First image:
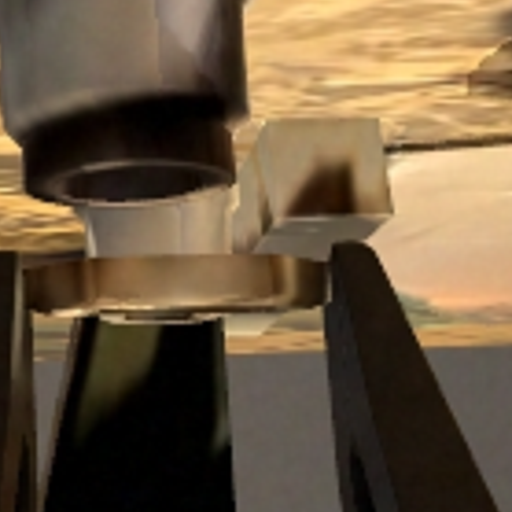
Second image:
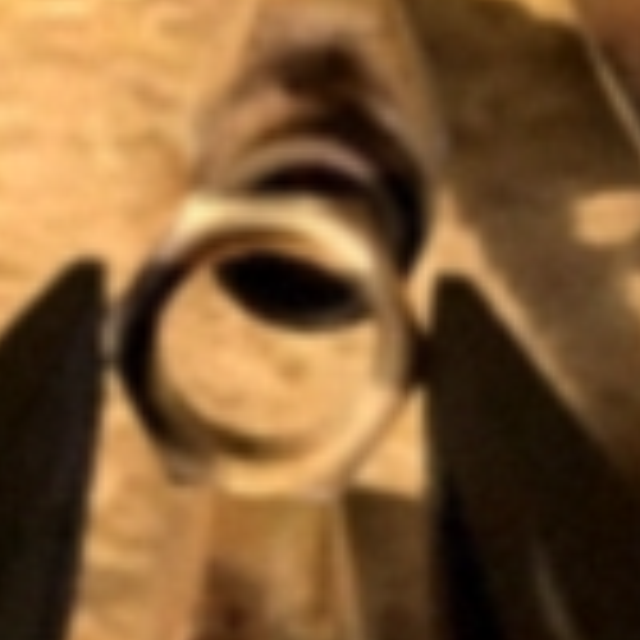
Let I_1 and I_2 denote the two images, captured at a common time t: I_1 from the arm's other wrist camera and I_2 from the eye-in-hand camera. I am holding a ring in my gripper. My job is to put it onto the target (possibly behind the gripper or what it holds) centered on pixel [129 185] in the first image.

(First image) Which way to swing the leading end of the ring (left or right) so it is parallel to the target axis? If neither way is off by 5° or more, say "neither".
neither
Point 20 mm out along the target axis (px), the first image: (144, 400)

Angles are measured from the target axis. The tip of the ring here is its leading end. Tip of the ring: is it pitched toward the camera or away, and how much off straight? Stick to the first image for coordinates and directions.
Toward, 5°

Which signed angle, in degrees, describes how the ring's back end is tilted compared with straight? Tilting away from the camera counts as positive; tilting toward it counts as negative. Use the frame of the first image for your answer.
+5°

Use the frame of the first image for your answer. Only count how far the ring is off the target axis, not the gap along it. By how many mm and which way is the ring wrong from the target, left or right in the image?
3.6 mm right
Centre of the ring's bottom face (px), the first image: (173, 266)
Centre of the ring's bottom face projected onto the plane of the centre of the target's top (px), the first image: (165, 172)
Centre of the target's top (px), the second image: (312, 233)
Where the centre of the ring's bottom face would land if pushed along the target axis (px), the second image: (272, 276)
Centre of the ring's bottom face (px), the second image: (268, 332)

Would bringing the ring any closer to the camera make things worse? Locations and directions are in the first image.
Yes

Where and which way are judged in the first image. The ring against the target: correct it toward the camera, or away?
away
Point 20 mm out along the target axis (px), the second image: (308, 369)

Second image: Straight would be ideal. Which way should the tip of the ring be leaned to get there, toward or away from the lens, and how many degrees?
Toward the lens, 5°

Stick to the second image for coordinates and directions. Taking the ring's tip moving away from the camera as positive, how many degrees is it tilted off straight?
5°

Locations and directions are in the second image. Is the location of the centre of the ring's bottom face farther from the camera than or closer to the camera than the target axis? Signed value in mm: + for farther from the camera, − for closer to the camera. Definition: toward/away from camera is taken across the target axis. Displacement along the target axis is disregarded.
4.7

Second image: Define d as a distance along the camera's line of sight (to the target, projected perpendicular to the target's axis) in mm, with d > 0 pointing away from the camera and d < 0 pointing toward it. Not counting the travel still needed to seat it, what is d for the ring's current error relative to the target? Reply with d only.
4.7
